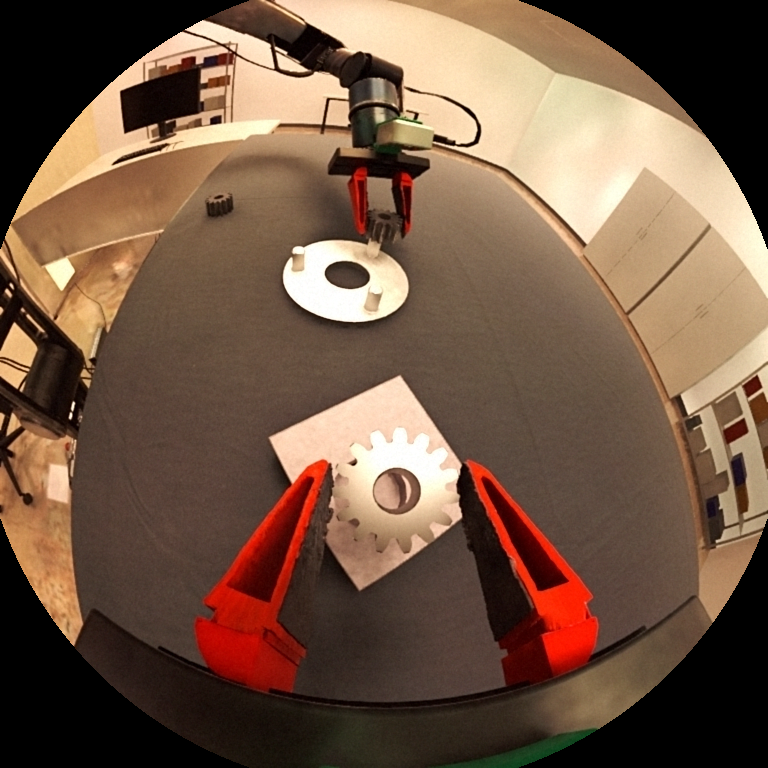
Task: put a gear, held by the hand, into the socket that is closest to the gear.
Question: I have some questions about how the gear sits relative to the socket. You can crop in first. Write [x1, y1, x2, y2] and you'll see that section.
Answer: [310, 390, 510, 590]
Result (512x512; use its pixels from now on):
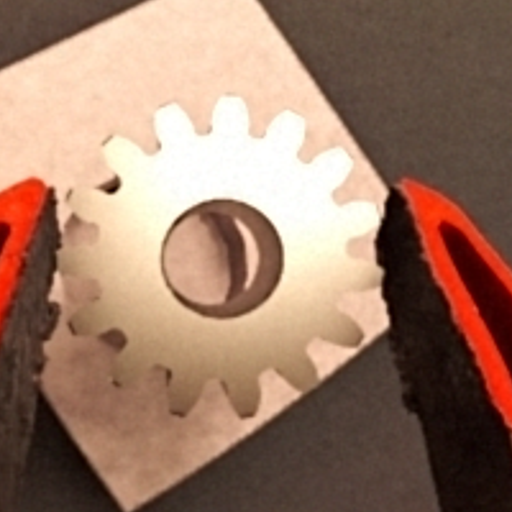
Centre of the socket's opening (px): (155,262)
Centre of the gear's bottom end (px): (210,258)
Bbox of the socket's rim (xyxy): [58, 170, 247, 357]
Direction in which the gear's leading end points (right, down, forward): [-0.03, 0.37, 0.93]

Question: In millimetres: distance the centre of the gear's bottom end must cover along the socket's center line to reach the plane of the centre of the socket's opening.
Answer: Hard to tell when looking along the axis: probably 52 to 70 mm. A look from the side would help.
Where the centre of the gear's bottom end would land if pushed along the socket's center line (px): (149,286)

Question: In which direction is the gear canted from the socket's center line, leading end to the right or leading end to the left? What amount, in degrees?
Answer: Right, 11.4 deg

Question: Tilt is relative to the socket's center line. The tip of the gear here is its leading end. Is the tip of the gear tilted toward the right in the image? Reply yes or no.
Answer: yes

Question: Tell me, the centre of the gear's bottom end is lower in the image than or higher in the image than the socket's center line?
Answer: Lower

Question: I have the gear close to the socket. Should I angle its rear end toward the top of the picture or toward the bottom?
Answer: Top

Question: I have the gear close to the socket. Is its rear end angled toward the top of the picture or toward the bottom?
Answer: Bottom
